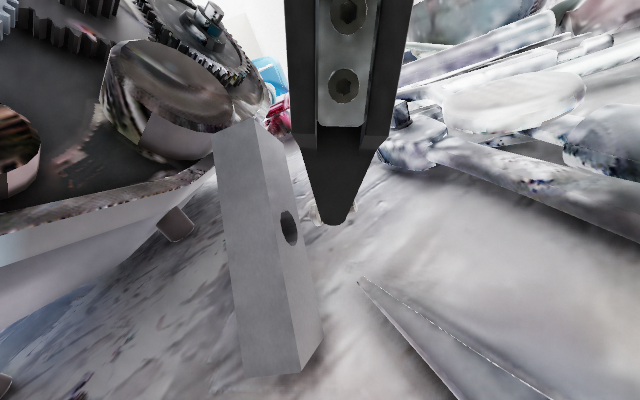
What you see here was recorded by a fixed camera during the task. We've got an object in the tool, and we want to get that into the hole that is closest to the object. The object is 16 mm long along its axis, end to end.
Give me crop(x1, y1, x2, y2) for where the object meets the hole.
crop(270, 160, 390, 280)
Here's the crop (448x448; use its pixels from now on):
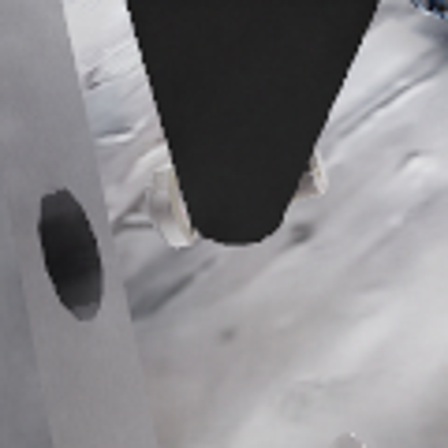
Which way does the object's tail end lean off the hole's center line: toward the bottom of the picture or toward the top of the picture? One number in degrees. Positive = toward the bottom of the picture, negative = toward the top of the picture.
0
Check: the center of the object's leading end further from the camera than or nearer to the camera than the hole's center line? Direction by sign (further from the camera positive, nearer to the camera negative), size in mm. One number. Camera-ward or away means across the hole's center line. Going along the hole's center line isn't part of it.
1
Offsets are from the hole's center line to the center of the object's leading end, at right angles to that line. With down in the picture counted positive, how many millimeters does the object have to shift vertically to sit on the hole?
2 mm
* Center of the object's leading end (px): (154, 211)
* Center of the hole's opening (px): (72, 252)
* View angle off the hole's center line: 67 degrees
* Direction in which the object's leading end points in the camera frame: [-0.93, 0.27, 0.26]
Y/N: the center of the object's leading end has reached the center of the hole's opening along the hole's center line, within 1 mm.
No
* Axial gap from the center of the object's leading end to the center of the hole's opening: 8 mm
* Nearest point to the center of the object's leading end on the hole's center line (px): (156, 229)
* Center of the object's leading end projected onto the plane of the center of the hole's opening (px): (71, 235)
